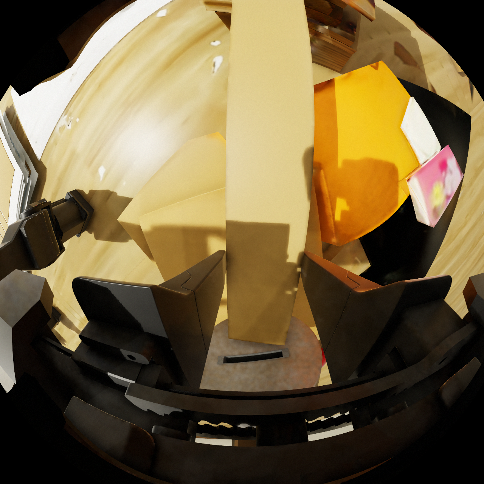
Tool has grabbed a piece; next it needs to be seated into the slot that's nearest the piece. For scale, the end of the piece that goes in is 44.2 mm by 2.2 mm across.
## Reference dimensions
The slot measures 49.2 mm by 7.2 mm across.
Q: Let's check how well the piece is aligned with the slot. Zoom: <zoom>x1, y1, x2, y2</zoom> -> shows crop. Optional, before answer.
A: <zoom>80, 90, 370, 380</zoom>
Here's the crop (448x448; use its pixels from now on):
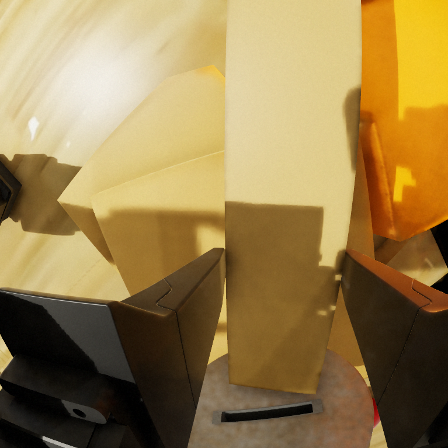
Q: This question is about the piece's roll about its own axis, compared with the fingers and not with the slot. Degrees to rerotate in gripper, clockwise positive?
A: -10°
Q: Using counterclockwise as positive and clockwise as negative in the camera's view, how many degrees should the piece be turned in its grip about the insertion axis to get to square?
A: +10°
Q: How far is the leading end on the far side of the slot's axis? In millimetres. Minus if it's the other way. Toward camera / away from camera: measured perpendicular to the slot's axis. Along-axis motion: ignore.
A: 4.2
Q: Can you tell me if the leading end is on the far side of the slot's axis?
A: yes
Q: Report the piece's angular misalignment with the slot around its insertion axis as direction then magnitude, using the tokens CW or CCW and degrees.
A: CW 10
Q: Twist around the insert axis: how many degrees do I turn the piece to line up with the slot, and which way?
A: 10°, counterclockwise
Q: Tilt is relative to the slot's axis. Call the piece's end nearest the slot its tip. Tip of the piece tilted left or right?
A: Left
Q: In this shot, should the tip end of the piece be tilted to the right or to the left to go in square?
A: It should be tilted to the right.
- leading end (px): x=271, y=389
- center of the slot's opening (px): x=265, y=413
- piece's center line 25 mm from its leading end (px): x=275, y=356
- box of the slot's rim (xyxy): [220, 401, 313, 422]
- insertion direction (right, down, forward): [0.23, 0.88, 0.41]
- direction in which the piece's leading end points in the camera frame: [-0.02, 0.92, 0.38]
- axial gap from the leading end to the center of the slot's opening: 14.0 mm
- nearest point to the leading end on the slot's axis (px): x=260, y=400
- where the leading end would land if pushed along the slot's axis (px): x=276, y=403
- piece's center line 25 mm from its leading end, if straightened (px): x=261, y=359
